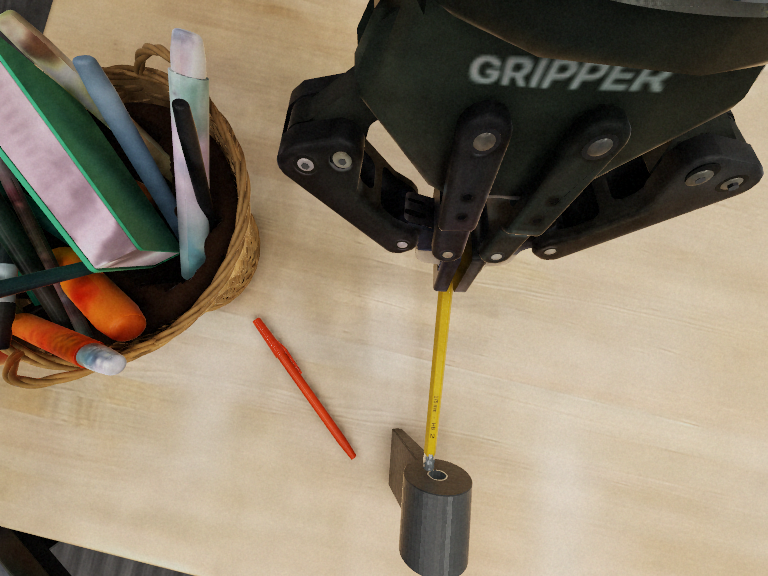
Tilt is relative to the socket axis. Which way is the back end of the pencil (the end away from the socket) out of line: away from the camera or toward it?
Toward it
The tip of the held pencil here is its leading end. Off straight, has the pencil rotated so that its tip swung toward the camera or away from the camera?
Away from the camera
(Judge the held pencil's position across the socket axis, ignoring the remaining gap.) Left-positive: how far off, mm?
6 mm
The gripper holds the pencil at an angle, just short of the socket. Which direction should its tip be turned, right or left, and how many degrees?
Right, 1.8 degrees
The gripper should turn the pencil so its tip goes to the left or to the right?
So the tip goes to the right.
